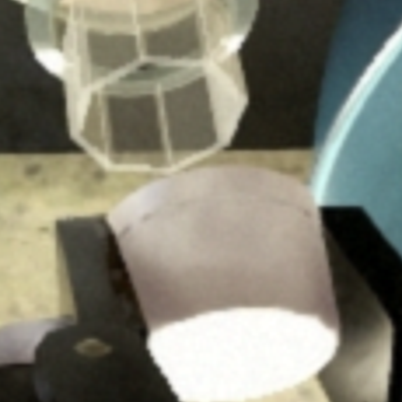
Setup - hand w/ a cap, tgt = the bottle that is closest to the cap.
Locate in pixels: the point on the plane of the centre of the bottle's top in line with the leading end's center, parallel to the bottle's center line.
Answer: [197, 164]

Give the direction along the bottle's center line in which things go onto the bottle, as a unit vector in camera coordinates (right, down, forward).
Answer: [-0.03, -0.82, 0.57]

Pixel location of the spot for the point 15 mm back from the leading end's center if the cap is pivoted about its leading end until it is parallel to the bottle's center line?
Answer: [224, 321]

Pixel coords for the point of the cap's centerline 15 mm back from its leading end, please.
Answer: [223, 325]

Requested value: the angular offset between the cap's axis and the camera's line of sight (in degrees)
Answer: 58.1°

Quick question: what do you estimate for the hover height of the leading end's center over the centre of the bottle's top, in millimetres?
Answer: 11.1 mm

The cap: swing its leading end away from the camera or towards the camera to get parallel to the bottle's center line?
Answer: Away

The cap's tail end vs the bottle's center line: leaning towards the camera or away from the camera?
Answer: Away

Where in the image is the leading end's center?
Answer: [208, 227]

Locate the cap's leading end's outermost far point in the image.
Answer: [215, 280]

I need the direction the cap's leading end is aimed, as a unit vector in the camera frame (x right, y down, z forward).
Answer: [-0.04, -0.86, 0.51]

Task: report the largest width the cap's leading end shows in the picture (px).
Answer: 220 px

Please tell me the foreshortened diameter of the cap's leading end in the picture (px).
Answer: 114 px

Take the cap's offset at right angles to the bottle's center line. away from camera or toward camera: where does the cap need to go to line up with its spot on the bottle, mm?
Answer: toward camera, 11.2 mm

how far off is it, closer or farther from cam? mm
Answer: farther, 11.2 mm
